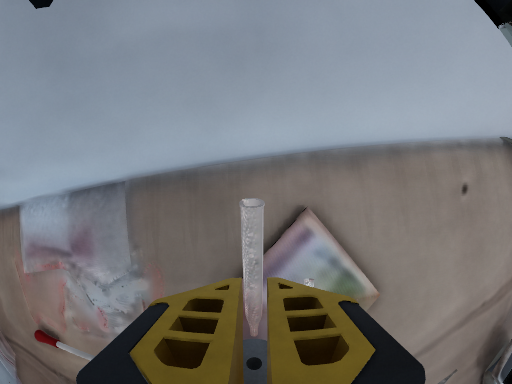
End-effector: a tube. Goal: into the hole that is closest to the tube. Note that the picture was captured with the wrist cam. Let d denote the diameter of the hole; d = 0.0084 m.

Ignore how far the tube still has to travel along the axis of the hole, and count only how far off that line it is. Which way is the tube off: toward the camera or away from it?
Toward the camera, 2.2 mm.
